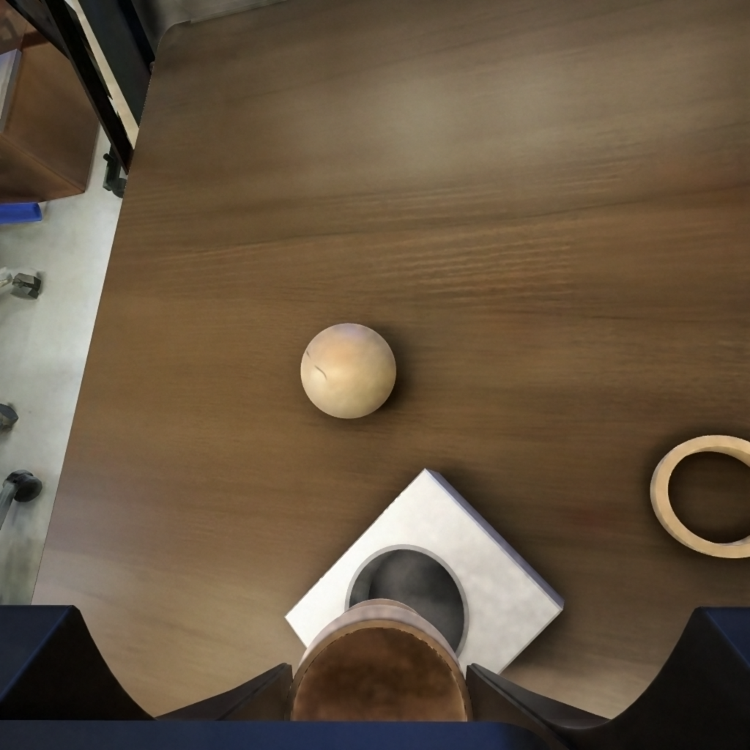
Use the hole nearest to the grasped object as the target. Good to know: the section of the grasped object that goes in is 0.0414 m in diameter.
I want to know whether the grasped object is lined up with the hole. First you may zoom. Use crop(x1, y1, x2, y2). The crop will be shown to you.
crop(260, 420, 590, 750)
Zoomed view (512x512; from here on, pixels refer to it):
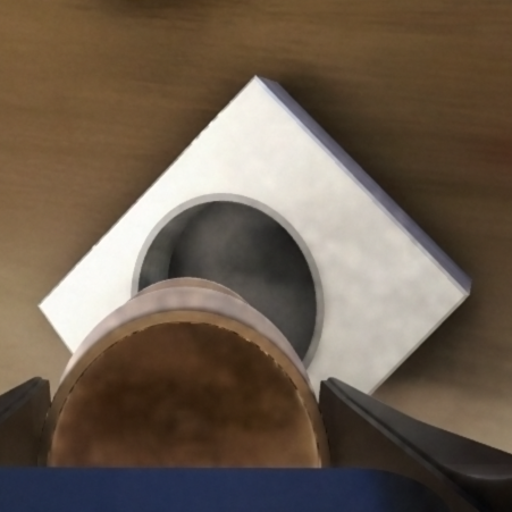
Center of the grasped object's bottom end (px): (186, 376)
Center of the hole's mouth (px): (223, 298)
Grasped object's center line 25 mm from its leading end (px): (185, 409)
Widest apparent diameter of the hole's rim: 203 px
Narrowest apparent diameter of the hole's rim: 177 px
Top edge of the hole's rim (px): (222, 200)
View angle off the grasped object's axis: 13.1°
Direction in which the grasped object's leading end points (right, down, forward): [0.01, 0.26, 0.97]
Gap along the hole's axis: 11 mm
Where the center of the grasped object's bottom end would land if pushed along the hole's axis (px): (202, 364)
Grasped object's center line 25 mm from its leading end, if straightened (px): (143, 407)

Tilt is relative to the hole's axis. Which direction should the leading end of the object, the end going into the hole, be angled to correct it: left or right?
right

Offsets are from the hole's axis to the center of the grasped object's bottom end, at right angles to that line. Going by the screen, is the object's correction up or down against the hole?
The correction is up on the screen.

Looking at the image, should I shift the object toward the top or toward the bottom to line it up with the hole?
Shift it toward the top of the image.
